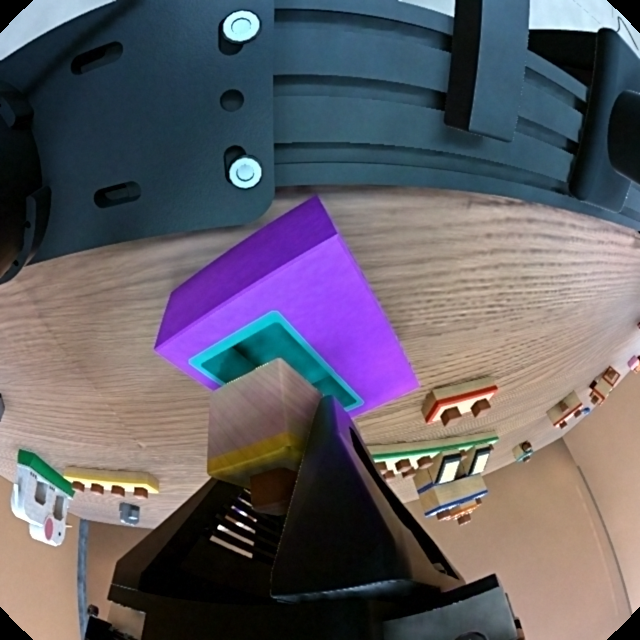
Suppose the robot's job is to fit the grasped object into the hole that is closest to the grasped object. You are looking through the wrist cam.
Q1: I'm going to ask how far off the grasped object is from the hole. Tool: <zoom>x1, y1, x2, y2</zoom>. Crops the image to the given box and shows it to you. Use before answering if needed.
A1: <zoom>120, 270, 390, 540</zoom>
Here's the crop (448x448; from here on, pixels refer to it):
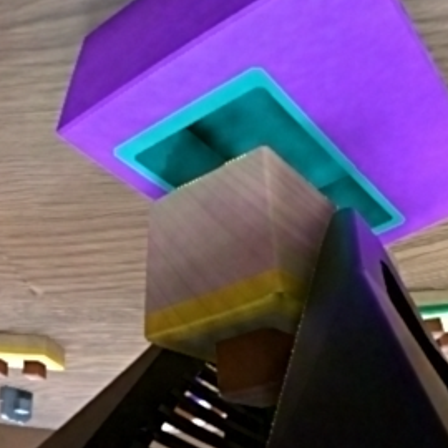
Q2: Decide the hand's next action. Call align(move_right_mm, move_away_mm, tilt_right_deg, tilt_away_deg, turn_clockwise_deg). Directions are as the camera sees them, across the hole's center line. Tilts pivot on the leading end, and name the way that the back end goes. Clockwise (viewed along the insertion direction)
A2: align(-0.7, -2.3, 1, 1, 1)
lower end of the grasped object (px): (287, 234)
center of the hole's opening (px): (279, 195)
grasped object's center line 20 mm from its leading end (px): (298, 309)
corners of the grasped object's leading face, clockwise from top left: (147, 200), (264, 139), (396, 253), (302, 291)
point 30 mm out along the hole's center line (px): (295, 304)
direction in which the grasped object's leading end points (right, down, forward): [-0.17, -0.66, 0.73]
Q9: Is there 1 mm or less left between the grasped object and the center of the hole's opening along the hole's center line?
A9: no
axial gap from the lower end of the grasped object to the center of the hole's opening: 10.3 mm
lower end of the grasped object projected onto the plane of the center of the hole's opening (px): (282, 199)
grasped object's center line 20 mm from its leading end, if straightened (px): (299, 309)
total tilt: 1 deg
